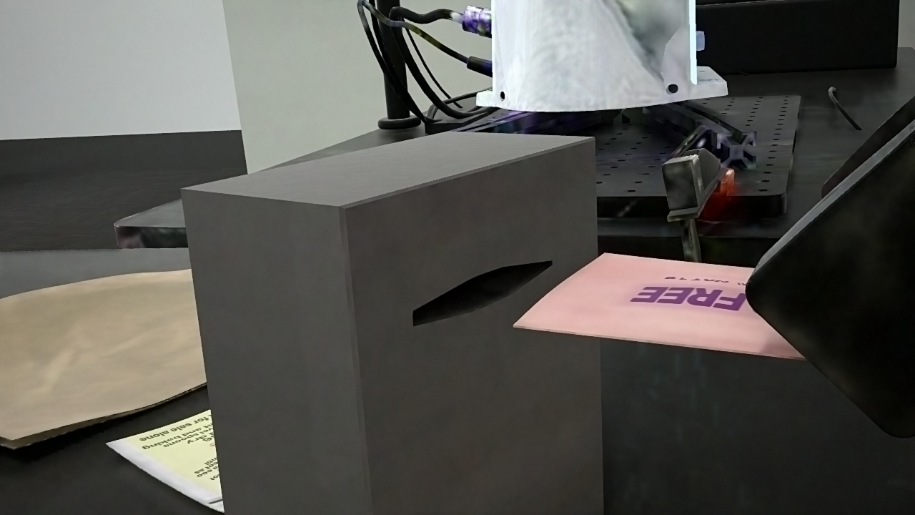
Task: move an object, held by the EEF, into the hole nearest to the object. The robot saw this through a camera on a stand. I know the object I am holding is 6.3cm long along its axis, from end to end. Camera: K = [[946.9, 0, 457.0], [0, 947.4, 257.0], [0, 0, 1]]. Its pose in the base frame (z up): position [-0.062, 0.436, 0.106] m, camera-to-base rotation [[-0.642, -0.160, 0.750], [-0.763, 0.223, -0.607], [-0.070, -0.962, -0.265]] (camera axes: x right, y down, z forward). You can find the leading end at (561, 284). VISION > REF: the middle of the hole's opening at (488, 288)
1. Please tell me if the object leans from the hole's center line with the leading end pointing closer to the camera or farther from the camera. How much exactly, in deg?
11 degrees closer

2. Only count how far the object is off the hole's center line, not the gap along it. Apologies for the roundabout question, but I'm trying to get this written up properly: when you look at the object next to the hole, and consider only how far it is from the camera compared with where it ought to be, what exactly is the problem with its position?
It's too close to the camera

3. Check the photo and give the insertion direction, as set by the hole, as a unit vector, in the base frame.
[0.98, 0.20, 0.00]

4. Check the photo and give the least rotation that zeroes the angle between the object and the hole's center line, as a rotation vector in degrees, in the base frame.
[0, 2, -11]

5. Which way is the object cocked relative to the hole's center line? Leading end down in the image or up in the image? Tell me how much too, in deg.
2 degrees down

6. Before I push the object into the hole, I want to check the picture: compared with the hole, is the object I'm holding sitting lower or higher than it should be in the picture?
higher

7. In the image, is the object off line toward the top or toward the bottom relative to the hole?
Toward the top

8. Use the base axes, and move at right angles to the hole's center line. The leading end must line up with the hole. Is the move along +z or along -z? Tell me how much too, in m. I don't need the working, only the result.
0.008 m -z

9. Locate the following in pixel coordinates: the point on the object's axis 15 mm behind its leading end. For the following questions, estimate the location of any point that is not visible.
(669, 297)

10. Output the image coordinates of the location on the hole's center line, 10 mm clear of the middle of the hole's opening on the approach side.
(539, 297)

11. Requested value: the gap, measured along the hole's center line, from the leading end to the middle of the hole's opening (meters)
0.023

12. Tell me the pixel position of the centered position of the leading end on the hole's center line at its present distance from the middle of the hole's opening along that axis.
(611, 308)

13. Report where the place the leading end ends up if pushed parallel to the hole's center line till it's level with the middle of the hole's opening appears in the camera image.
(434, 264)
